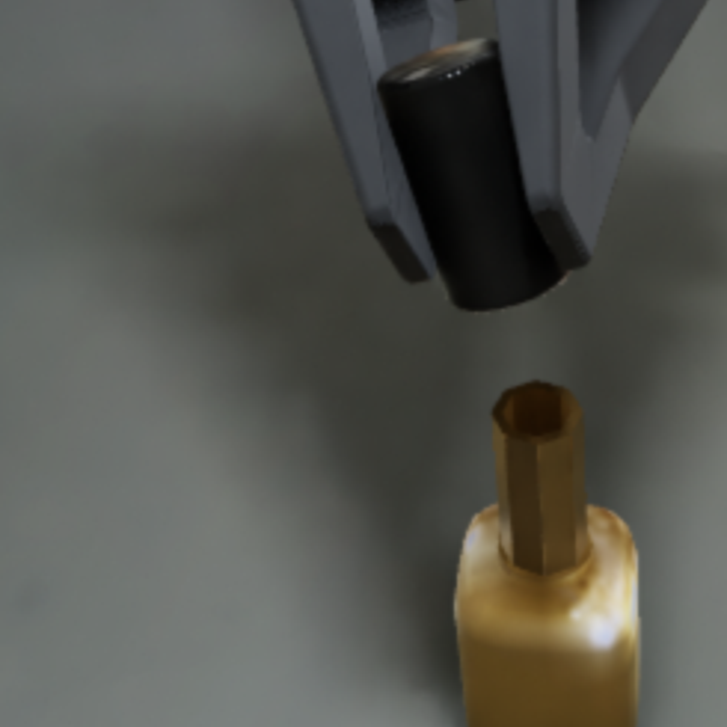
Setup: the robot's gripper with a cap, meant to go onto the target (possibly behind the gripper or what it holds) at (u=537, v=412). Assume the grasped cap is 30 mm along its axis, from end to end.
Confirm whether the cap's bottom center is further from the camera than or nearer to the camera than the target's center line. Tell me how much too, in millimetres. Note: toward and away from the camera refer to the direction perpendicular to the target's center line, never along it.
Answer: nearer, 3.9 mm

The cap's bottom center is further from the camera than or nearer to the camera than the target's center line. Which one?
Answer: nearer

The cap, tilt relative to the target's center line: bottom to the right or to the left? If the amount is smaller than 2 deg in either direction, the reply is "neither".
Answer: right

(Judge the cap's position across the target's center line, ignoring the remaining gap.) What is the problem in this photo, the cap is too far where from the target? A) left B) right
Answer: A

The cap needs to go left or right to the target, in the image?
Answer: Right

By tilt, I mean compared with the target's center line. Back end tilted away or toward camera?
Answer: away

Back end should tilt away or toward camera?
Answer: toward

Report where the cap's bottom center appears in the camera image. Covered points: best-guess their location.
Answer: (511, 286)

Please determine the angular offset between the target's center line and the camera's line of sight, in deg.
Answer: 46 deg

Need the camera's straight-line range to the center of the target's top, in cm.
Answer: 24.1 cm

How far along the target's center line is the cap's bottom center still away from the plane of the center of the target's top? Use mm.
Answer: 25.3 mm

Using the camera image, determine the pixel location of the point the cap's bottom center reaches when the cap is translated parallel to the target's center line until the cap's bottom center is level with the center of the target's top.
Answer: (521, 434)

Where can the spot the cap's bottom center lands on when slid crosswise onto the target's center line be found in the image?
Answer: (528, 264)
